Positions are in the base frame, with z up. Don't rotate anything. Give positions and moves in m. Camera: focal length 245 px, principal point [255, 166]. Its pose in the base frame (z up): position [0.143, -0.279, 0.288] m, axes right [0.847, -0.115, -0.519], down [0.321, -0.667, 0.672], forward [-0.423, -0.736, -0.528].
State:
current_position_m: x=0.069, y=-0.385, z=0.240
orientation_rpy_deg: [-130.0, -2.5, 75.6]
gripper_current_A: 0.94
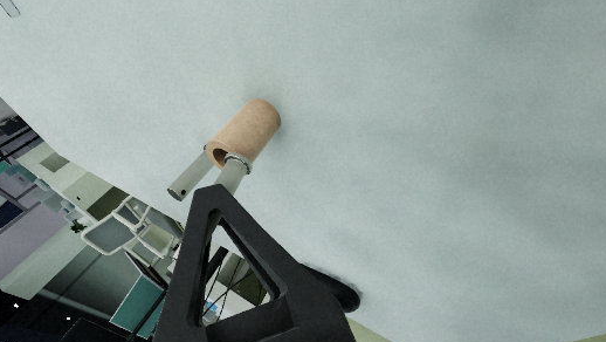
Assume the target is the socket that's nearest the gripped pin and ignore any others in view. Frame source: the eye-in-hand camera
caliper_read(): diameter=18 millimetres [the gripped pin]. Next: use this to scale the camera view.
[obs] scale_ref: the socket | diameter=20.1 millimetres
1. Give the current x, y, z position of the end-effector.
x=0.069, y=-0.385, z=0.240
